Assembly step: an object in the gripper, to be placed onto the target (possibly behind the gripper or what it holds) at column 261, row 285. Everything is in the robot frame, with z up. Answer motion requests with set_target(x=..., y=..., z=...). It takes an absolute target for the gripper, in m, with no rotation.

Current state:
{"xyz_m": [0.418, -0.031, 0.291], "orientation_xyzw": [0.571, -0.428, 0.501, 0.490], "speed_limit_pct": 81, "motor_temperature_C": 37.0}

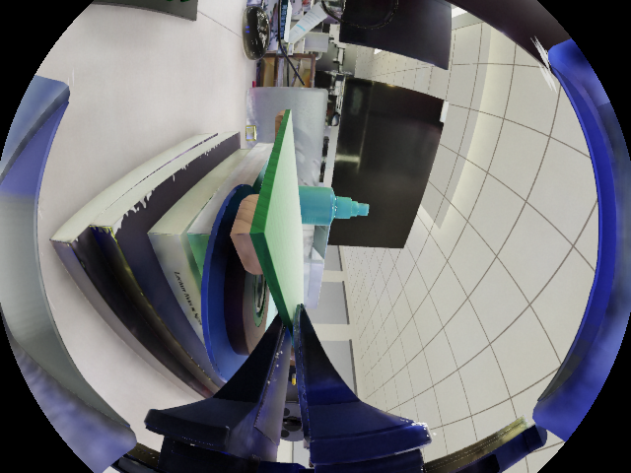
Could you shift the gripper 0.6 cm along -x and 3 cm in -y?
set_target(x=0.412, y=-0.061, z=0.291)
